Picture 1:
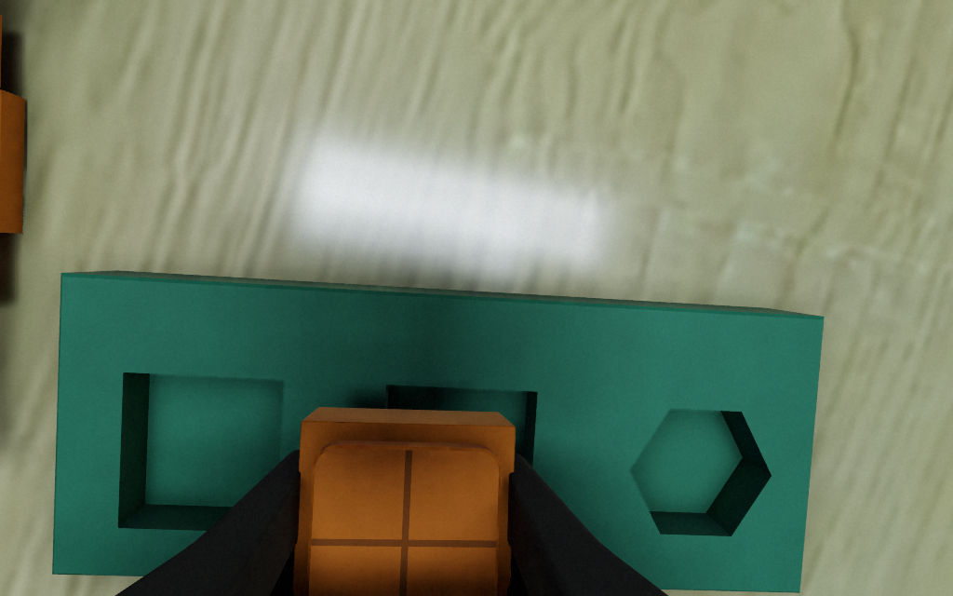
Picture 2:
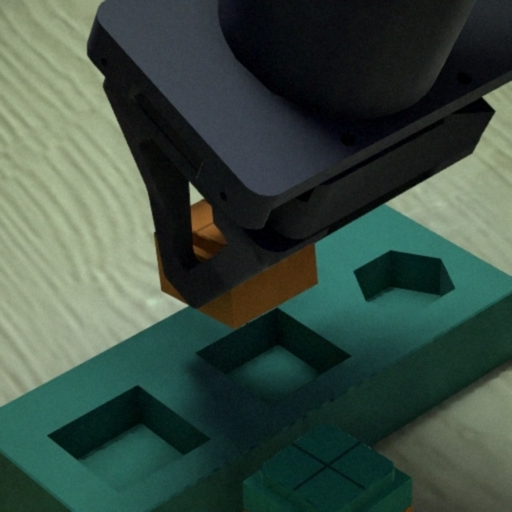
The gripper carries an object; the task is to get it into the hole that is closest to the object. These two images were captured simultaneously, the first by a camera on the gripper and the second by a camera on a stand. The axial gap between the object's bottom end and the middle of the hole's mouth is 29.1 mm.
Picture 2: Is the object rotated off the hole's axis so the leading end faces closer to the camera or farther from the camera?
closer
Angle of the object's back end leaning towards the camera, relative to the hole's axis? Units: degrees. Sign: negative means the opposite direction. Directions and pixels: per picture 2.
-5
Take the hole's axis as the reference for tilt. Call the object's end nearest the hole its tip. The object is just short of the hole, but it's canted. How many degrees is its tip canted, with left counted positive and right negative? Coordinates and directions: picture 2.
-3°
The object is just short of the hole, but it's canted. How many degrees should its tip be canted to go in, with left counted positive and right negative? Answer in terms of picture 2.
+3°
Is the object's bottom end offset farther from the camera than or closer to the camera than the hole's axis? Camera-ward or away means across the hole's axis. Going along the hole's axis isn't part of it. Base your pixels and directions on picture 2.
closer
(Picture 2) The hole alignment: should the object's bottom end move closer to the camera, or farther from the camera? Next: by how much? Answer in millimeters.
farther, 6 mm
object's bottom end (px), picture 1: (405, 502)
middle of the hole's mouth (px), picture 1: (457, 463)
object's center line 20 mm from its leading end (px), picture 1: (405, 534)
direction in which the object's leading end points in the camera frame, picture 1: [-0.10, 0.05, 0.99]
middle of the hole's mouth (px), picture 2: (273, 354)
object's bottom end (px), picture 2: (239, 287)
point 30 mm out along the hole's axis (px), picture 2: (270, 271)
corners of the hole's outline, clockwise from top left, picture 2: (194, 353), (277, 307), (352, 356), (269, 405)
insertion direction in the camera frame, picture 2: [0.03, 0.82, 0.58]
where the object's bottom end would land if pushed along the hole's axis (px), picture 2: (242, 367)
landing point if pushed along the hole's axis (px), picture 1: (409, 454)
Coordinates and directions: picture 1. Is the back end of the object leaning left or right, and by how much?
Right, 2°
